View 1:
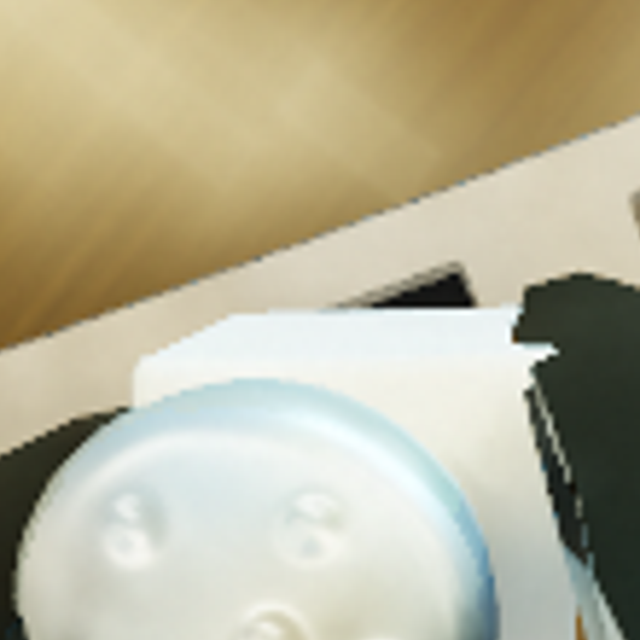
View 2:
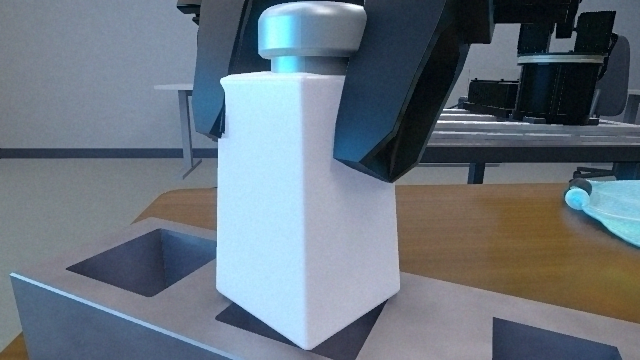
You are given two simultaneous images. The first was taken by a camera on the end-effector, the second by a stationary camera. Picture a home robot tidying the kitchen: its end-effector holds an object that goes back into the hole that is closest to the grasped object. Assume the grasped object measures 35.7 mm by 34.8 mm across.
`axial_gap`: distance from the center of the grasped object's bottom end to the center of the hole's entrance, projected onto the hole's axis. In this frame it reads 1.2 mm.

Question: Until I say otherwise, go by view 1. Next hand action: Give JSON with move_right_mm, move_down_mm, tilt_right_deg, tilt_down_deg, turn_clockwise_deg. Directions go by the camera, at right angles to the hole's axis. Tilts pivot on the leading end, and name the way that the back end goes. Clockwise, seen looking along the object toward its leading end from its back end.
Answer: {"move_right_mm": -2.1, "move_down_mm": -0.6, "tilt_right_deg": -1, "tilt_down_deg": -1, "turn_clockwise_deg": -19}
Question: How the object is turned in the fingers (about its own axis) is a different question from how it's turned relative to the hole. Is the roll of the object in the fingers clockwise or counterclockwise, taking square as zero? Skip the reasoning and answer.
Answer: clockwise
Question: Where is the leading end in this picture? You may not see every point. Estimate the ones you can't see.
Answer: (384, 464)
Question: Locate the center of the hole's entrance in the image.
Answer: (366, 457)
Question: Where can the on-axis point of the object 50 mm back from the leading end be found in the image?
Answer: (347, 575)
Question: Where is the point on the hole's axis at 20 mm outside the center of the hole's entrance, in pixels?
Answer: (349, 484)
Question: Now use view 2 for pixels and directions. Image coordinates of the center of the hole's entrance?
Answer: (312, 299)
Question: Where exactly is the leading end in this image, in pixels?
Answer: (308, 291)
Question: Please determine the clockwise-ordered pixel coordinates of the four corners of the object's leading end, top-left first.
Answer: (214, 291), (307, 251), (401, 291), (310, 357)
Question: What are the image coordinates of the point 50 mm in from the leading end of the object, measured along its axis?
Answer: (310, 99)
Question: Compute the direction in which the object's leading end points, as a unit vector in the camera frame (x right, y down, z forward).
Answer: [-0.01, 0.97, 0.25]
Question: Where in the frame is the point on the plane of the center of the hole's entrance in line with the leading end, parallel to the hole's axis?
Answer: (308, 295)
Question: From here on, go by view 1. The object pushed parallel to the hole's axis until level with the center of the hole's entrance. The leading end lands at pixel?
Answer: (385, 462)
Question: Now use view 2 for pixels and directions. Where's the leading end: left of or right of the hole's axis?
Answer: left
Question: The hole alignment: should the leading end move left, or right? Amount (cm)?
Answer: right, 0.11 cm
